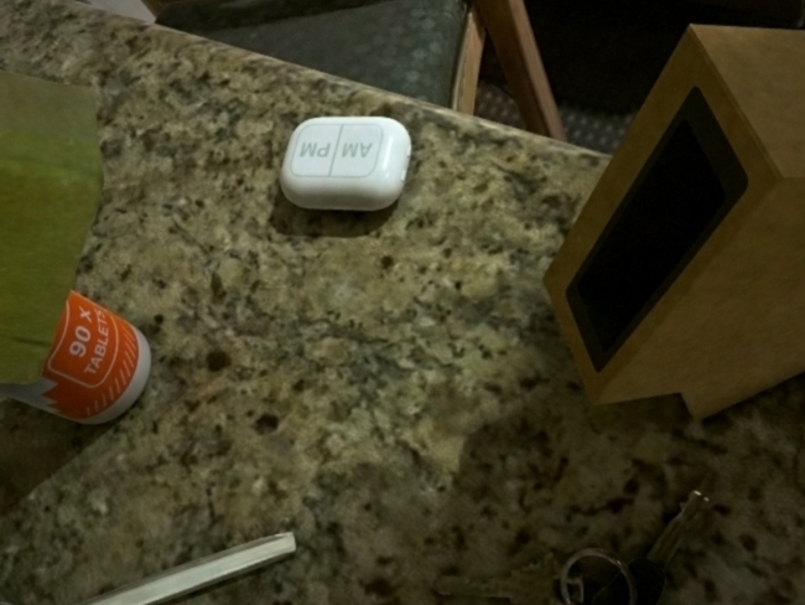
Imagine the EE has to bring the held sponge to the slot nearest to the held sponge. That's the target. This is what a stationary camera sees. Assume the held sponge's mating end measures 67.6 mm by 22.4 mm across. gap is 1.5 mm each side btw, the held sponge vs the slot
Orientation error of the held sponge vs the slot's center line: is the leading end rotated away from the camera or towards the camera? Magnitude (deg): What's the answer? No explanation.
Away, 13 deg
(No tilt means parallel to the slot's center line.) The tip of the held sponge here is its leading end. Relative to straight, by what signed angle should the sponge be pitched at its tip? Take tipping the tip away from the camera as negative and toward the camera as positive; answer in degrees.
+13°
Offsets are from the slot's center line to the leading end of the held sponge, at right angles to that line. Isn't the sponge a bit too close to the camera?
Yes
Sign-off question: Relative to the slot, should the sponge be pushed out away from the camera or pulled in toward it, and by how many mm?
Out away from the camera, 6.6 mm
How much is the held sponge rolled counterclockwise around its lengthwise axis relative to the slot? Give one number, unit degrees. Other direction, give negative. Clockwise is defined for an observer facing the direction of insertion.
0
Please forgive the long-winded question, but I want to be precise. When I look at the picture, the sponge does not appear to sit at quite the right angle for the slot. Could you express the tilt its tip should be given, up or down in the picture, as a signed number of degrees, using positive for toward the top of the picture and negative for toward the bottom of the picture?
+9°
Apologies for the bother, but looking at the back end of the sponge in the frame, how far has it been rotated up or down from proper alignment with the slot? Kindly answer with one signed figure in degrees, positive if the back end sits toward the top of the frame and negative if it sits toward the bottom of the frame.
+9°
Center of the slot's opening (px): [640, 248]
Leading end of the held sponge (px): [68, 253]
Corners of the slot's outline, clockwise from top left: [684, 116], [729, 196], [605, 355], [575, 286]
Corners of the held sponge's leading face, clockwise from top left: [98, 90], [110, 184], [43, 386], [37, 303]
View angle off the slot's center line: 56 deg
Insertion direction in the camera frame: [0.92, -0.10, 0.38]
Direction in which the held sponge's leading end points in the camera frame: [0.80, 0.04, 0.59]
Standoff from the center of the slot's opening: 138.1 mm
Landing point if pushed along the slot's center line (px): [654, 221]
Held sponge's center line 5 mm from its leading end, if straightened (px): [39, 255]
